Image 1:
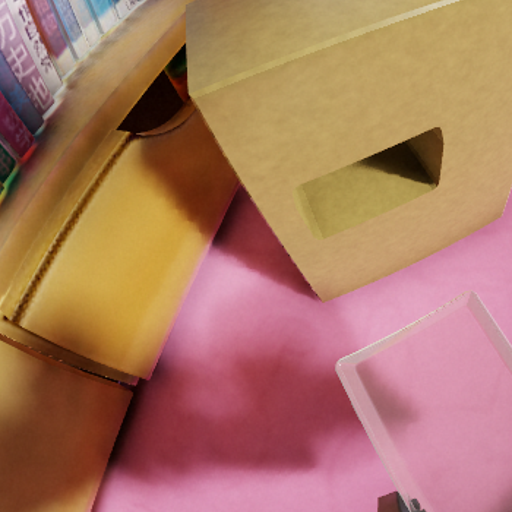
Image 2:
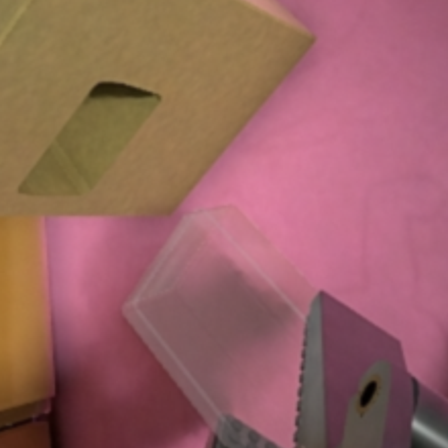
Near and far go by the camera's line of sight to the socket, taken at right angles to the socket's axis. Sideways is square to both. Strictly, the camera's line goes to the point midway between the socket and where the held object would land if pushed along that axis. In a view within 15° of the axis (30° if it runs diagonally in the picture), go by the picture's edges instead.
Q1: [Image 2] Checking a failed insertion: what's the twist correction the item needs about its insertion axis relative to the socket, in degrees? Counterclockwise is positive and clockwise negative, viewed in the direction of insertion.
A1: -6°
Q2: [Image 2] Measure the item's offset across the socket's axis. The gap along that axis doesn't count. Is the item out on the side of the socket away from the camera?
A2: Yes
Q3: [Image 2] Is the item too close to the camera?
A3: No.
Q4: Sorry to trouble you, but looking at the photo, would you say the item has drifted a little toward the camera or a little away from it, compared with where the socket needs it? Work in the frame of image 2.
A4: away
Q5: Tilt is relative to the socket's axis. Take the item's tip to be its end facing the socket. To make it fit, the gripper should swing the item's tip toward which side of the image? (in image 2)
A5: Right
